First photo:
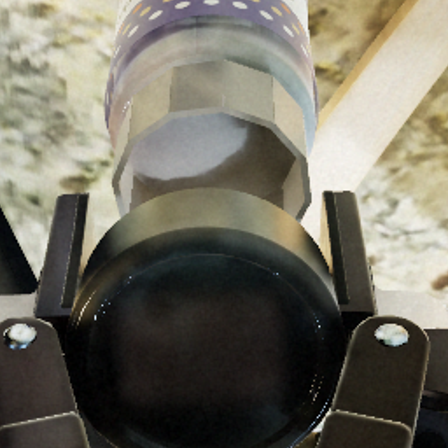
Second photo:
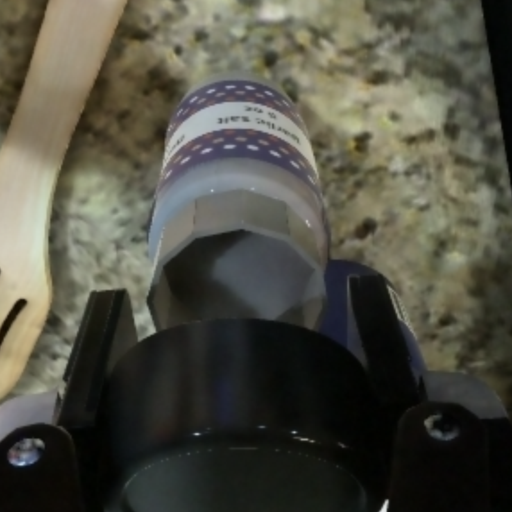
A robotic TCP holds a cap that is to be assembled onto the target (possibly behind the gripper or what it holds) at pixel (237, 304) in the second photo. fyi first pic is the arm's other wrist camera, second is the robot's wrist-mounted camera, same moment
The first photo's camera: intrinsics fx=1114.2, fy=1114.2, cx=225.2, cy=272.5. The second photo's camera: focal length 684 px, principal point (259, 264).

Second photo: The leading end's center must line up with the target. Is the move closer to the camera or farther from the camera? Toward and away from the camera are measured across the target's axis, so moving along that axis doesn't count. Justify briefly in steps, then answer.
The second photo: leading end at (238, 390), target at (237, 304)
The first photo: leading end at (209, 305), target at (212, 191)
Let g be the gap along the axis, d the offset away from the second photo's camera, and s the offset to the right in the second photo
s ≈ 0.1 mm
In the second photo it looks 15.1 mm out along the axis: 0.55 g + 0.83 d = 15.1
In the first photo it looks 19.9 mm out along the axis: 0.59 g - 0.81 d - 0.04 s = 19.9
Solving: g = 30.7 mm, d = -2.2 mm
Answer: farther
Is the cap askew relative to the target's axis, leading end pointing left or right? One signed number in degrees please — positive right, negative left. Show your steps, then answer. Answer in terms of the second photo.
Leading end at (238, 390)
20 mm back along its center line: (241, 500)
If it were straight, that would be at (239, 479)
The difference has a component of 2.5 px right
At about 6.54 px/mm, that's 2.5 / 6.54 = 0.4 mm
Its back end leans asin(0.4 / 20) = 1° that way, so its leading end points left
Answer: -1
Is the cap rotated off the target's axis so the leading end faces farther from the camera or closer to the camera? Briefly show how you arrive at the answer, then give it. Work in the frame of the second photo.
If it were straight, the cap would be seen about 41° from end-on
It's seen about 58° from end-on
Its back end leans 58 - 41 = 17° farther from the camera, so its leading end points closer to the camera
Answer: closer
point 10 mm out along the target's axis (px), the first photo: (211, 223)
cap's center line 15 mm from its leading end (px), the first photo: (208, 344)
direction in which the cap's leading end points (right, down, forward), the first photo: [0.00, -0.40, 0.92]
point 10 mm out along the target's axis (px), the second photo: (237, 331)
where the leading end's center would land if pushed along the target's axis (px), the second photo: (238, 295)
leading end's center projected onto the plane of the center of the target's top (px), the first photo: (211, 201)
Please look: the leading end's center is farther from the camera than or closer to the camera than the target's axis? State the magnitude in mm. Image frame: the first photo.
2.3 mm farther
